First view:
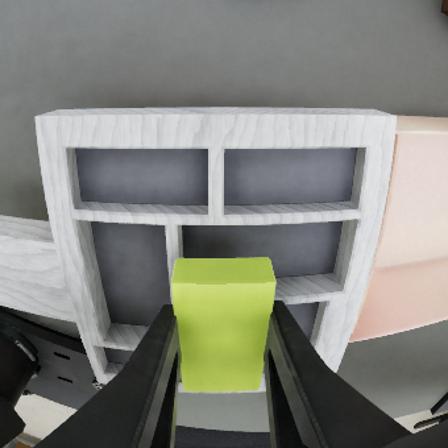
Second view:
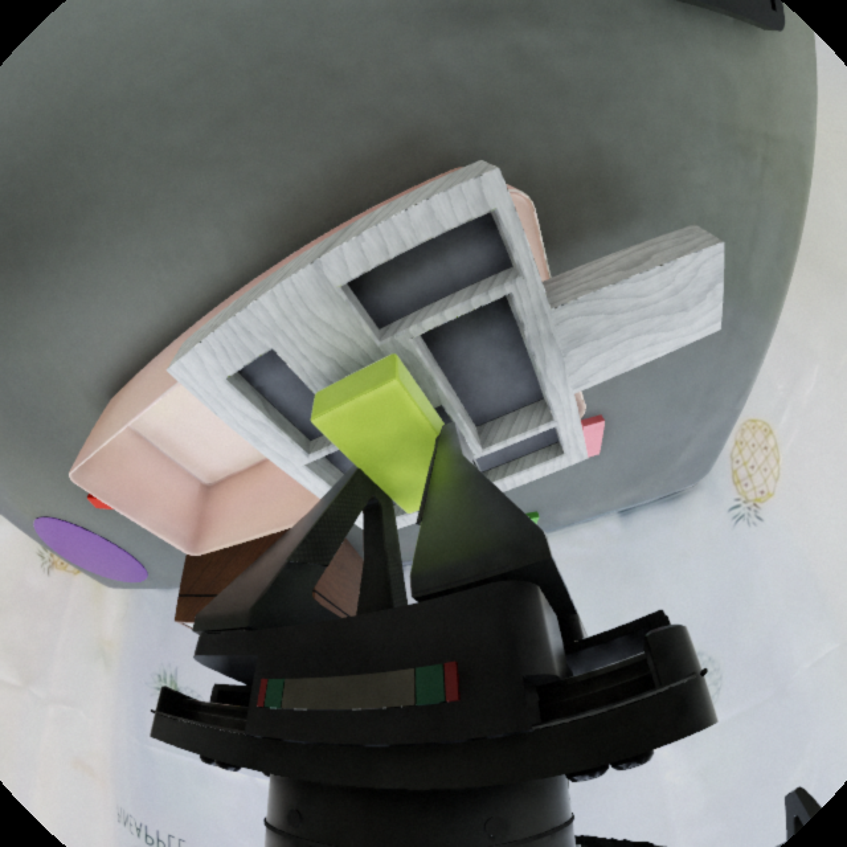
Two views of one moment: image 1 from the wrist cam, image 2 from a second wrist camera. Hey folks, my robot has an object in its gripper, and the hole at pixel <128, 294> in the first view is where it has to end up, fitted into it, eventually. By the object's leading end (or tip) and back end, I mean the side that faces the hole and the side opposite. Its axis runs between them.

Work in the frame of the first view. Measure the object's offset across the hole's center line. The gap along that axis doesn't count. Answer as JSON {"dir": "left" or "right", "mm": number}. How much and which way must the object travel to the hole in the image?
{"dir": "left", "mm": 34.6}
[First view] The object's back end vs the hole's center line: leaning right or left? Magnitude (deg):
0°
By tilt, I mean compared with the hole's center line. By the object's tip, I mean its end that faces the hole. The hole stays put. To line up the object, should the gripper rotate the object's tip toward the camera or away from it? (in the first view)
Rotate the tip 2° away from the camera.
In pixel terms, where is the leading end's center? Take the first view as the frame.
(221, 321)
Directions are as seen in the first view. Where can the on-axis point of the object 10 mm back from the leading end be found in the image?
(222, 342)
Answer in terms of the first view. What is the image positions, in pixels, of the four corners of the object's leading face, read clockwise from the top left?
(175, 256), (270, 255), (256, 366), (185, 366)
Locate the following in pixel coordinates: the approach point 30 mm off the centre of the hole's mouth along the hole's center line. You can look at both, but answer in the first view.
(106, 354)
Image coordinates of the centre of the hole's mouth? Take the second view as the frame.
(495, 385)
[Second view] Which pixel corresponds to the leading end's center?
(401, 431)
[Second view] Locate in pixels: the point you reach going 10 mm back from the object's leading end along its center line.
(402, 453)
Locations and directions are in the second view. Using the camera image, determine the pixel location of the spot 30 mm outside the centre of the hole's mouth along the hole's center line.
(519, 454)
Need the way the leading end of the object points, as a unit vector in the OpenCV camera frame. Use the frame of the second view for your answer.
[-0.09, -0.70, 0.71]
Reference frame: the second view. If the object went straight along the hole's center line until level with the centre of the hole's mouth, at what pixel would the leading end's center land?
(399, 416)
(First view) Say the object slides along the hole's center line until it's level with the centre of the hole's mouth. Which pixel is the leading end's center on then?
(221, 308)
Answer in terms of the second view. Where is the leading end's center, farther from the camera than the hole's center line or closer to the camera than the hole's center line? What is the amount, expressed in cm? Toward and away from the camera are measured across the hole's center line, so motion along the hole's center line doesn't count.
0.41 cm farther
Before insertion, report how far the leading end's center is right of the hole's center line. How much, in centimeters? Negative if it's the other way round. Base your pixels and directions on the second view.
-3.43
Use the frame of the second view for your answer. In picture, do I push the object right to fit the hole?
Yes
